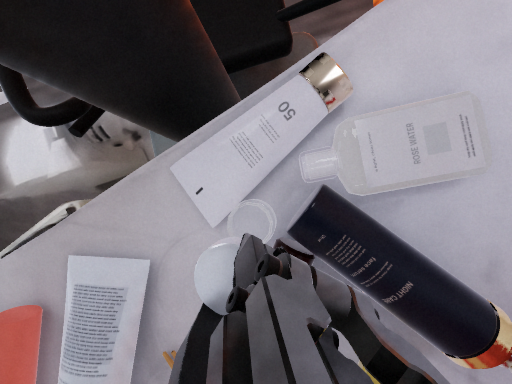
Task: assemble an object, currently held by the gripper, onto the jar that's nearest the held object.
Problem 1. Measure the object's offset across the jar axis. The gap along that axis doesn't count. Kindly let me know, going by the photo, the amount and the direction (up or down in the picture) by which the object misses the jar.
Down, 18.0 mm
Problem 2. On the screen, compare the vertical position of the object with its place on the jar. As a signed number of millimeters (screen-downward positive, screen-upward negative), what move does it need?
-18.0 mm
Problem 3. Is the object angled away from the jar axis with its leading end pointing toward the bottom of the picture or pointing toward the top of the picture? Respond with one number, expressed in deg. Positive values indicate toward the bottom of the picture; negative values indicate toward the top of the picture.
-2
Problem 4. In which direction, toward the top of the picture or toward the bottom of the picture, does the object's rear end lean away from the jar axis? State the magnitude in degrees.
Down, 2 deg
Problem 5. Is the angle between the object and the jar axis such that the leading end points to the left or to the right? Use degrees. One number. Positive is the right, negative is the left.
2
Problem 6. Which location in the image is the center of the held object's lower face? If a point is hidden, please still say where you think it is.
[235, 270]
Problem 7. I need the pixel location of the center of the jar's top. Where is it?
[248, 225]
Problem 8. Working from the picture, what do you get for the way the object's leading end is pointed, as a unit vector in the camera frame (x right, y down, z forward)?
[0.18, -0.04, 0.98]
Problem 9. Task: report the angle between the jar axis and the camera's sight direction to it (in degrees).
14 deg
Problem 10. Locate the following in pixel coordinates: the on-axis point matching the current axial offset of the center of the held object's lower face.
[236, 236]
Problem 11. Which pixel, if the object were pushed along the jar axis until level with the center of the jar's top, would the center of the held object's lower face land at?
[248, 251]
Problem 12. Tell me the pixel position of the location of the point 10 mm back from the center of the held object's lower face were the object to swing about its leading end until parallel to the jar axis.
[230, 277]
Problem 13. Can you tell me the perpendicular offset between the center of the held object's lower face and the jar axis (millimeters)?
18.0 mm
